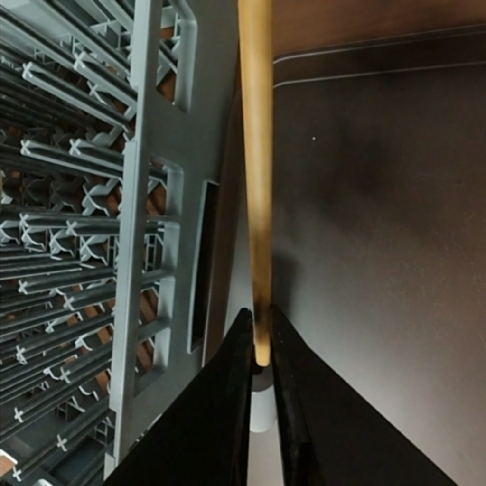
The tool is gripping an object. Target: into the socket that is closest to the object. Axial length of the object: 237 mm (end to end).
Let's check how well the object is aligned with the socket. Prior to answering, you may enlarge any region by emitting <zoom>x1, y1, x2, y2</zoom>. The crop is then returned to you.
<zoom>200, 310, 300, 410</zoom>
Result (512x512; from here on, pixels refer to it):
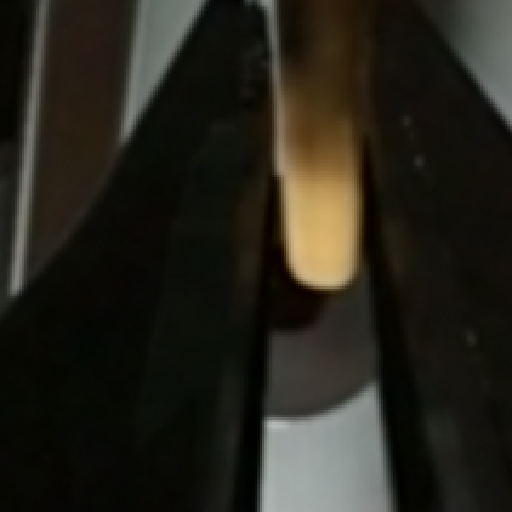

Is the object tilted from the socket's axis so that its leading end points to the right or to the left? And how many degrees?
0°

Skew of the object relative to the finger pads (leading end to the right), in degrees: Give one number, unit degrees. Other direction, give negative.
1

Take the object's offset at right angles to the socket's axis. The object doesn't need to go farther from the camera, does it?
Yes, it does.

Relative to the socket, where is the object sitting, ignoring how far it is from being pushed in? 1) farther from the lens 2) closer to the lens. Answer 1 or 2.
2
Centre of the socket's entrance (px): (281, 287)
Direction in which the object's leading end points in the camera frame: [0.06, 0.84, 0.54]
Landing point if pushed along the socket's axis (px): (325, 312)
